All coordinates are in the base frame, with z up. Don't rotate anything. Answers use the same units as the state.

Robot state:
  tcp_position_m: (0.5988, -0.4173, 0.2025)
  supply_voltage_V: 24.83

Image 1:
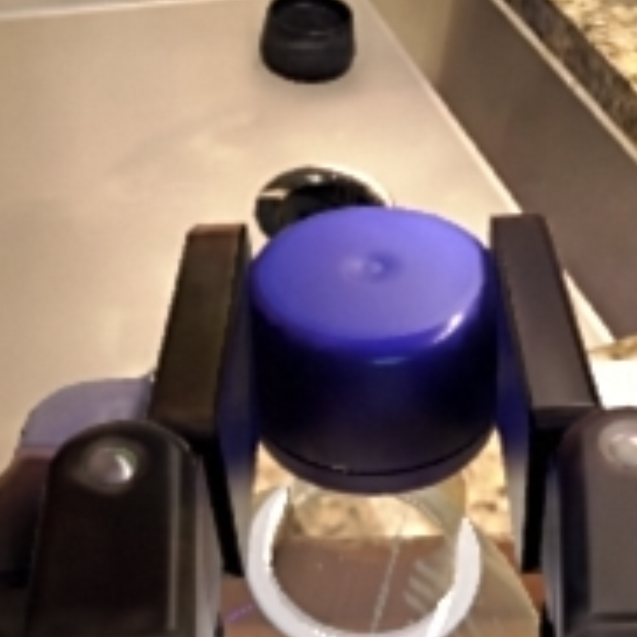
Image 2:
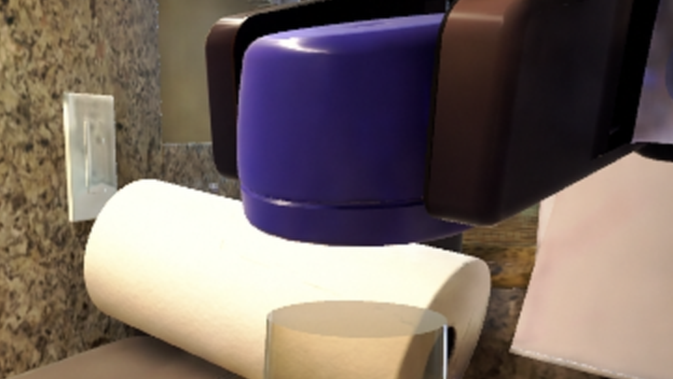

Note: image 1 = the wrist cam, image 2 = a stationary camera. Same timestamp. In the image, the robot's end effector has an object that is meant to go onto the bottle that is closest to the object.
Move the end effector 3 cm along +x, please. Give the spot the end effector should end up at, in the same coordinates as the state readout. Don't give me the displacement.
(0.6288, -0.4173, 0.2025)
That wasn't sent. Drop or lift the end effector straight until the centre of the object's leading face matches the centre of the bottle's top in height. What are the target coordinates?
(0.5988, -0.4173, 0.1881)
